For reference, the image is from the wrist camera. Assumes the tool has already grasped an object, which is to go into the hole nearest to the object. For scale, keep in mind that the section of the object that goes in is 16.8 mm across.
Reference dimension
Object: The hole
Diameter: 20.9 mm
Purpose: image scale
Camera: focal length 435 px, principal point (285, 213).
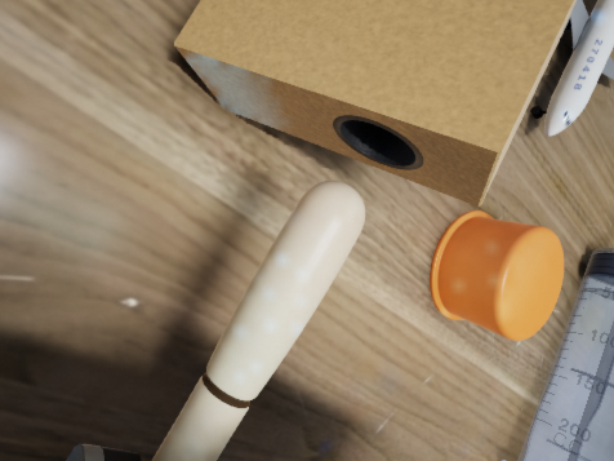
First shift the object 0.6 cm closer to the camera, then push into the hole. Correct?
Not yet. That move goes the wrong way. Tilt the object's rear end 3° right and 8° closer to the camera, pivoting on its leading end. Shift the object 0.6 cm farther from the camera. Then guide it straight in.
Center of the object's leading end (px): (348, 185)
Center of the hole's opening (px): (376, 144)
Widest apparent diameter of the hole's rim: 83 px
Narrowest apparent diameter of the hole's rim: 31 px
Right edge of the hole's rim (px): (414, 162)
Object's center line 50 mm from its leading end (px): (240, 365)
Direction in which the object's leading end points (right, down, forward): [0.51, -0.86, -0.01]
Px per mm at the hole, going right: 4.0
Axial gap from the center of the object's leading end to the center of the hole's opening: 1.5 cm
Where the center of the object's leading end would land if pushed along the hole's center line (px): (375, 133)
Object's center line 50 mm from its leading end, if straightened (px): (245, 379)
